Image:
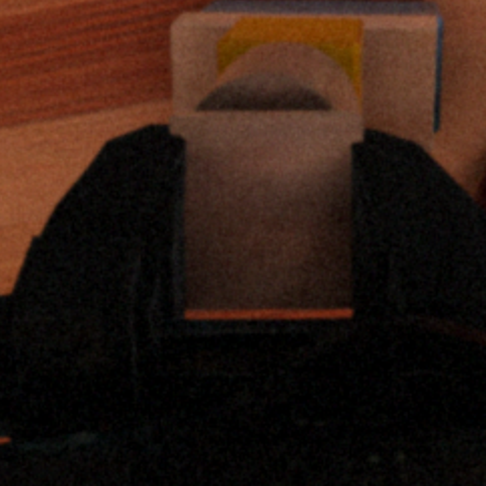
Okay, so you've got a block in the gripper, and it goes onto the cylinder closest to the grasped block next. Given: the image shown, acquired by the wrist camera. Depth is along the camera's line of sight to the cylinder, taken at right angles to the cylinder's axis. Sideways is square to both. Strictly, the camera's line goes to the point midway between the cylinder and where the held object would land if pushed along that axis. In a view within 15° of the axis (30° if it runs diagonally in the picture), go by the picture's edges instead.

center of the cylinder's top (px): [265, 158]
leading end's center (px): [265, 200]
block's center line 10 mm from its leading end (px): [266, 209]
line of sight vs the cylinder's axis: 19 degrees
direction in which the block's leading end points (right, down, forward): [0.01, -0.09, 1.00]
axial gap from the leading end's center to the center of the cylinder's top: 6 mm
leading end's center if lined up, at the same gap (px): [260, 169]
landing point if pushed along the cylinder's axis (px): [270, 189]
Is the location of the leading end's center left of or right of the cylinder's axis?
right
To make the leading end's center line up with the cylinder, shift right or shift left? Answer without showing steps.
left
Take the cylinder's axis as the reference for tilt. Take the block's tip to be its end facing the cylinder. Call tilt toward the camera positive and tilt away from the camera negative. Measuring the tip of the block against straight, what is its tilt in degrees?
-14°
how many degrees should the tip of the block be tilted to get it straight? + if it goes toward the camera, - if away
+14°
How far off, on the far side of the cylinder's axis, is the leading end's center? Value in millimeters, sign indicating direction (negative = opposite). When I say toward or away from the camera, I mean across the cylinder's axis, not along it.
5
